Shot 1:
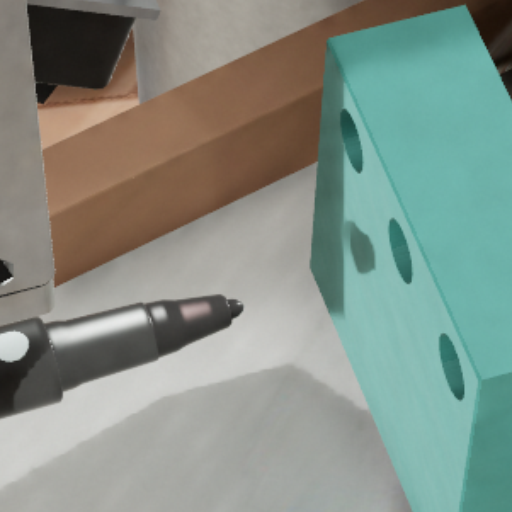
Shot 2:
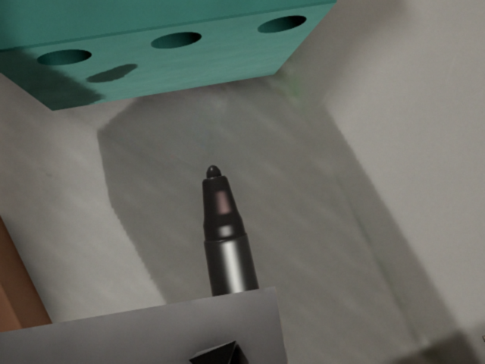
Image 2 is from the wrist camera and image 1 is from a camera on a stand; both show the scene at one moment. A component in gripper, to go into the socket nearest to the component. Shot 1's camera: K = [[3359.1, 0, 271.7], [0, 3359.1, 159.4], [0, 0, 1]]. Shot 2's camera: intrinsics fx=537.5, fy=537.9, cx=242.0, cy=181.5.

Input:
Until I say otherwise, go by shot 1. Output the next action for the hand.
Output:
Shift the component 2.3 mm up in the image and 1.6 mm farther from the camera. Then push it straight in.
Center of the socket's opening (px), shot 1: (400, 251)
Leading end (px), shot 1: (243, 305)
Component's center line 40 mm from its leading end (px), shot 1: (26, 365)
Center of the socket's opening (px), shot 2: (176, 40)
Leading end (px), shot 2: (212, 165)
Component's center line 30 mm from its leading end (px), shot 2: (234, 288)
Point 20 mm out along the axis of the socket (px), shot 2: (192, 123)
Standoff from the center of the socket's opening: 30.7 mm
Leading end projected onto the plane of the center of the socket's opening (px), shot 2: (187, 38)
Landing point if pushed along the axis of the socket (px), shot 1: (405, 262)
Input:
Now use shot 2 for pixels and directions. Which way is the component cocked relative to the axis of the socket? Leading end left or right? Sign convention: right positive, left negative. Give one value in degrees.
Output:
0
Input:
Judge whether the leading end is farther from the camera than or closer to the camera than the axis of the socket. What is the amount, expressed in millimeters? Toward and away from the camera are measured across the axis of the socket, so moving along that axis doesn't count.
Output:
Farther, 0.2 mm
